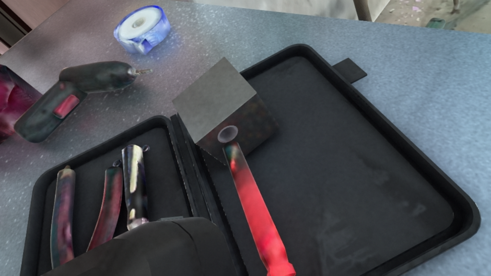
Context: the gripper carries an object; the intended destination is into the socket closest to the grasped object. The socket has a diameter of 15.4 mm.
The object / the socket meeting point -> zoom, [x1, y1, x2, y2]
[190, 100, 310, 220]
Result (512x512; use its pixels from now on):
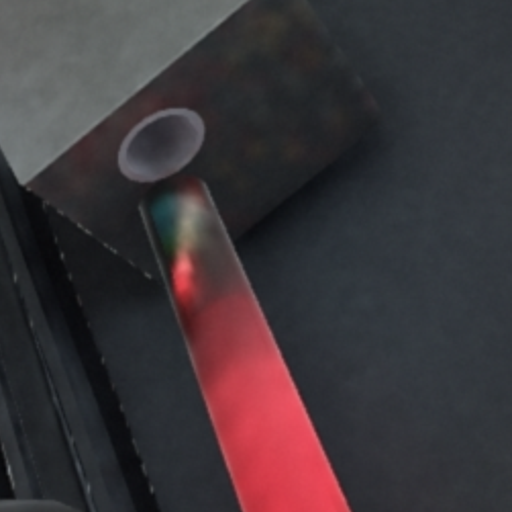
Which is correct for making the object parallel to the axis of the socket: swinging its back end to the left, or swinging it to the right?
Right
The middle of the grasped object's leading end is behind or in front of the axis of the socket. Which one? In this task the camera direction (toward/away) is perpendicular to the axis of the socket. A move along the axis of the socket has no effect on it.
In front
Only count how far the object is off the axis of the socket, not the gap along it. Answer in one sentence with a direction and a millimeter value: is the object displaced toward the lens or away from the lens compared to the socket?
It is displaced 1.7 mm toward the lens.
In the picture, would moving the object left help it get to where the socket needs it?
No
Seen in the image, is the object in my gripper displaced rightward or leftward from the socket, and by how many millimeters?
Leftward, 3.8 mm
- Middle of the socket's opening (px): (161, 145)
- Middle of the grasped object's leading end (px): (173, 199)
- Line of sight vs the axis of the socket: 51 deg
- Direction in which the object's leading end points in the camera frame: [-0.33, -0.73, 0.60]
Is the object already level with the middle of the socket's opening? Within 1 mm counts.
No
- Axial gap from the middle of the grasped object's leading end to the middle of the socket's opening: 13.5 mm
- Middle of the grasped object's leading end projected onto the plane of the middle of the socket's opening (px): (142, 151)
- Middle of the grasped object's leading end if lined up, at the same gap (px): (193, 192)
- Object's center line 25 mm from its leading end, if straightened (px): (237, 297)
